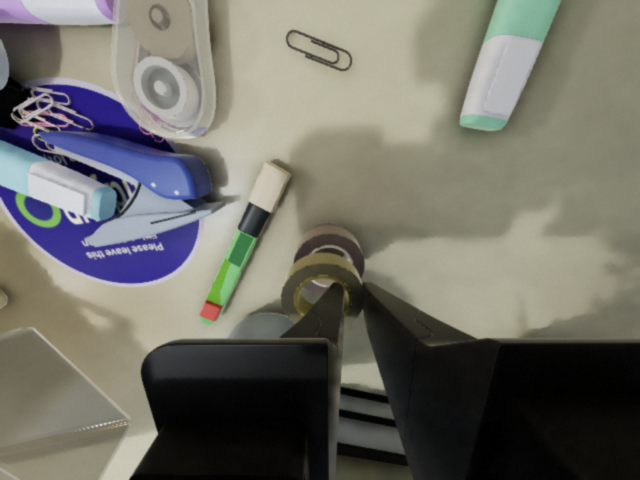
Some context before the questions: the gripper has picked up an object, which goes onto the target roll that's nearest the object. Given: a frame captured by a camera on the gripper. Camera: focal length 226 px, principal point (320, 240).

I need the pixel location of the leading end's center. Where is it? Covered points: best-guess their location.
(322, 286)
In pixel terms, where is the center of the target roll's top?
(328, 267)
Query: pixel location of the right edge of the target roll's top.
(365, 265)
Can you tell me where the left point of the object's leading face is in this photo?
(284, 288)
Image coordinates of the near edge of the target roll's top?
(327, 233)
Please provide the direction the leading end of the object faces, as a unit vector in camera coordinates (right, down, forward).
[0.00, -0.37, 0.93]
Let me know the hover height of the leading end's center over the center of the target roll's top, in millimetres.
19 mm
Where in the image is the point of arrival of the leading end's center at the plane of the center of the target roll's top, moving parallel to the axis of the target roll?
(322, 267)
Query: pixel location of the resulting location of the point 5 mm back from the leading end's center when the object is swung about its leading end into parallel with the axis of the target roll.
(322, 292)
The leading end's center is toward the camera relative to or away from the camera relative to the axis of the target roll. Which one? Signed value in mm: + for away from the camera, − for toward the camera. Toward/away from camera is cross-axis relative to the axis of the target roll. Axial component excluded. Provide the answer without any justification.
0
